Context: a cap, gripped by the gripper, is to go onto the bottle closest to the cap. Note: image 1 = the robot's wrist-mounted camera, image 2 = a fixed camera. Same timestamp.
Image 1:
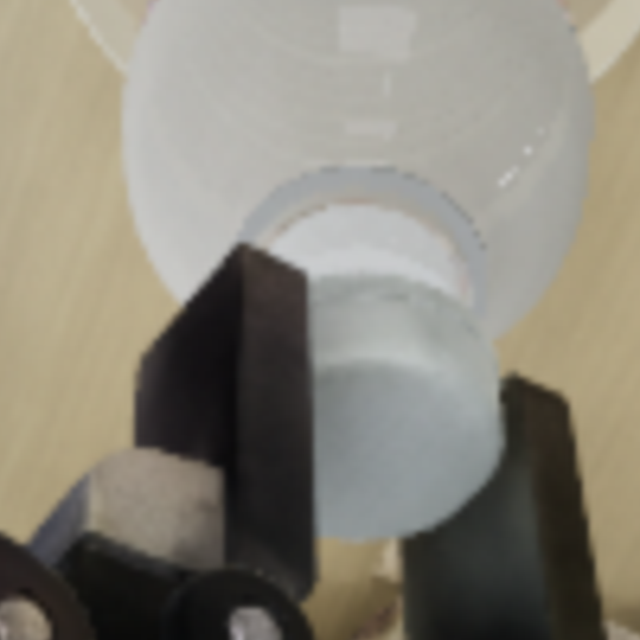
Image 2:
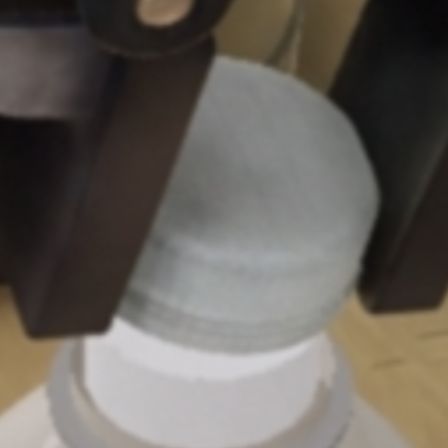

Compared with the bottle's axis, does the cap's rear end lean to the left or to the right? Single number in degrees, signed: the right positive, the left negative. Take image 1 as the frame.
3
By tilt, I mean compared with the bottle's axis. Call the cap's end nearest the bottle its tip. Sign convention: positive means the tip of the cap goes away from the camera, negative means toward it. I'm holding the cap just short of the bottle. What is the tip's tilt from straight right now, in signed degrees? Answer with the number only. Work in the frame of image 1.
-12
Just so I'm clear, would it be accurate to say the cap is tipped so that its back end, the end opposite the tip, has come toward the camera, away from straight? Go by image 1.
No
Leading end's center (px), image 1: (358, 374)
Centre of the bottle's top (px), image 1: (358, 339)
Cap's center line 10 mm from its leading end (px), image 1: (364, 447)
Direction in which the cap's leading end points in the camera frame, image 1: [-0.17, -0.55, 0.82]
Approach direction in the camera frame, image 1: [-0.14, -0.36, 0.92]
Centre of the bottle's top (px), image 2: (206, 299)
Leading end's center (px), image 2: (208, 241)
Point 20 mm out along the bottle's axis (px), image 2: (215, 128)
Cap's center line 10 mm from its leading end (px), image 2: (234, 164)
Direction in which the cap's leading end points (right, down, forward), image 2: [-0.33, 0.70, 0.63]
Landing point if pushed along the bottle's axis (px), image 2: (205, 298)
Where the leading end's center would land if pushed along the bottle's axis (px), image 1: (358, 338)
